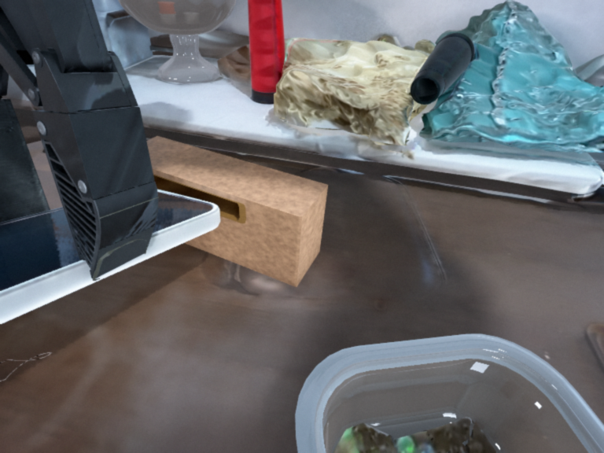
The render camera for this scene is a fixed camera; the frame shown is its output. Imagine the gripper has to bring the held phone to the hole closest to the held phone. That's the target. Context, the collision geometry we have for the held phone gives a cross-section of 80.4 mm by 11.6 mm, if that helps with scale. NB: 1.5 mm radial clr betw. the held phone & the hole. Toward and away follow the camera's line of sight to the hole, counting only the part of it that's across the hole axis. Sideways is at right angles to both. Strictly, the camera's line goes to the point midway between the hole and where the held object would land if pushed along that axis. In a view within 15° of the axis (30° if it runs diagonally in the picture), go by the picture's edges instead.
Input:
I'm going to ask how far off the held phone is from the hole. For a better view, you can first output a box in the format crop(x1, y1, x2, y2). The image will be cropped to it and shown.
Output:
crop(0, 80, 370, 450)
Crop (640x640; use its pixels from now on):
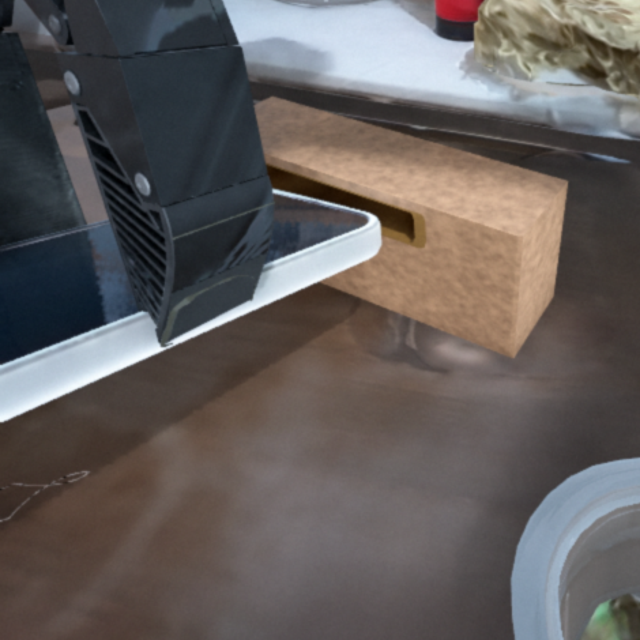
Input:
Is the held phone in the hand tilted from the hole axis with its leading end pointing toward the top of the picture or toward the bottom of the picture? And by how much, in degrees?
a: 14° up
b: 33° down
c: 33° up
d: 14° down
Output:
d
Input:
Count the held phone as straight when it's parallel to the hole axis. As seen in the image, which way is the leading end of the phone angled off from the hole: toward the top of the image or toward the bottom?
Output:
bottom
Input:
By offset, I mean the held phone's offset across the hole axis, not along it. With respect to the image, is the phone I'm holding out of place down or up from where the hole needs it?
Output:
down
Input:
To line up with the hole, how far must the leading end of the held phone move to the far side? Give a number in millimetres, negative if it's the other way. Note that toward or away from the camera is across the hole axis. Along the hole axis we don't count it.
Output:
+1
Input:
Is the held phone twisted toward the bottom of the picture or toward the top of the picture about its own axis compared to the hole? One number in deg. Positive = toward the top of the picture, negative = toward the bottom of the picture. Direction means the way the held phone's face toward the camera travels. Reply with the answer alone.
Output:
+9
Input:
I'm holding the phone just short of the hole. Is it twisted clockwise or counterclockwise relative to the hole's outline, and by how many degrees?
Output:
Counterclockwise, 9 degrees.
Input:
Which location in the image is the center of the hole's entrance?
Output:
(324, 199)
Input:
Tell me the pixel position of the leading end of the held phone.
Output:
(320, 212)
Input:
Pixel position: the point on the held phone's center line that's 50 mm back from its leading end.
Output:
(196, 253)
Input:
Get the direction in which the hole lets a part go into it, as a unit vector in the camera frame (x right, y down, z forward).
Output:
[0.42, -0.54, 0.73]
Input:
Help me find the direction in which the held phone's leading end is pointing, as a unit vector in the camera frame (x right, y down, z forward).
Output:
[0.52, -0.32, 0.79]
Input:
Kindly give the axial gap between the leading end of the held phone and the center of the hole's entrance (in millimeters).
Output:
6 mm
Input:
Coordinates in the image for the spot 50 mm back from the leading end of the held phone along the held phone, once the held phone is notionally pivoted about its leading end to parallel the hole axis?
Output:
(217, 286)
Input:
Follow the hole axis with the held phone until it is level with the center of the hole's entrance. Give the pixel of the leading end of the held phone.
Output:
(331, 204)
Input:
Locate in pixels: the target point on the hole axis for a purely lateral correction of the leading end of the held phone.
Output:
(314, 206)
